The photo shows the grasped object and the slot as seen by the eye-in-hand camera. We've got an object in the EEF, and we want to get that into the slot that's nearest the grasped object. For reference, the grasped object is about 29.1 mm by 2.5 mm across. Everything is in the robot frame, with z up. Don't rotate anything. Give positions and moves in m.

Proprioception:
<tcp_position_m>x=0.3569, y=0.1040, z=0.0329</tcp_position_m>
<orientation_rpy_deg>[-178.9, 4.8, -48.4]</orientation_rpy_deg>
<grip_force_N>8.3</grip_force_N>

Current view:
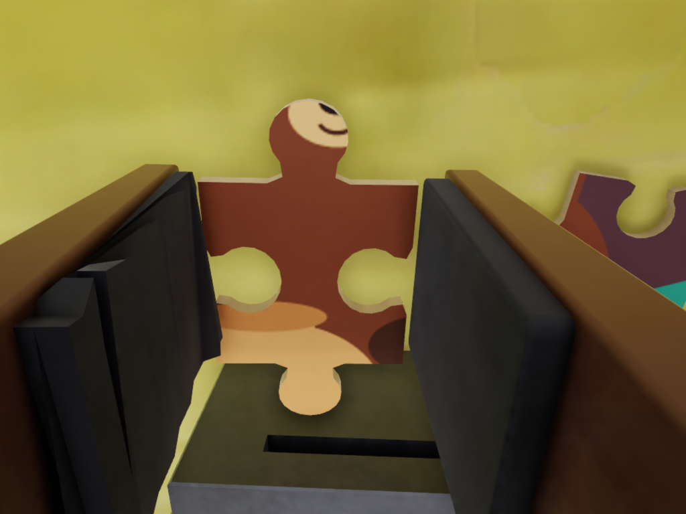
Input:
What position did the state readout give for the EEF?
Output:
x=0.3569, y=0.1040, z=0.0329
